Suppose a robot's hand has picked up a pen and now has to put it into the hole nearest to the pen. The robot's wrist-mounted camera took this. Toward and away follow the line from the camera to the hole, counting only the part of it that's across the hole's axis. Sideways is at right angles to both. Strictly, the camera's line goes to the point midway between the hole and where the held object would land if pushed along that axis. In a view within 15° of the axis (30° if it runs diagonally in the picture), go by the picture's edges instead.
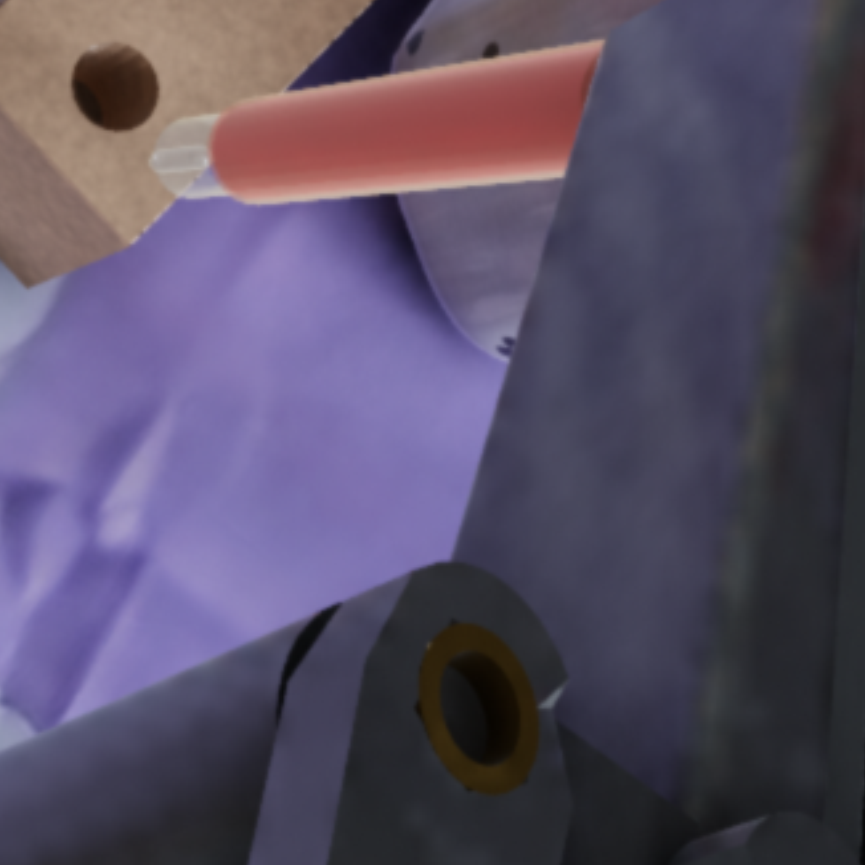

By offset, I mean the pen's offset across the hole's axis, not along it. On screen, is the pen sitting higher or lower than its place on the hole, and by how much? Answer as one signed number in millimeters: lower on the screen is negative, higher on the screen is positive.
-8.9 mm
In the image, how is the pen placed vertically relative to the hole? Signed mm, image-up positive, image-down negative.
-8.9 mm
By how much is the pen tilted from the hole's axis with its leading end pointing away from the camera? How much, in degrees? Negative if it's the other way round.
0
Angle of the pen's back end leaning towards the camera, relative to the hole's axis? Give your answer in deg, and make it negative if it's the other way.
0
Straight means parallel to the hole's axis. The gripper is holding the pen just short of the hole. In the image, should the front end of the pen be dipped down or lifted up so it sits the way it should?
down
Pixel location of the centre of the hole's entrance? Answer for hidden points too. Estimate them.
[115, 86]
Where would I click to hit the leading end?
[155, 162]
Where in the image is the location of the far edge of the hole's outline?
[153, 67]
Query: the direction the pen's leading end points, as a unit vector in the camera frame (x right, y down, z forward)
[-0.63, 0.10, 0.77]
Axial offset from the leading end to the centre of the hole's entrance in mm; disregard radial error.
2.5 mm
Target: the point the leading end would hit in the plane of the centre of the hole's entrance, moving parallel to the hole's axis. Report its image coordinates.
[146, 166]
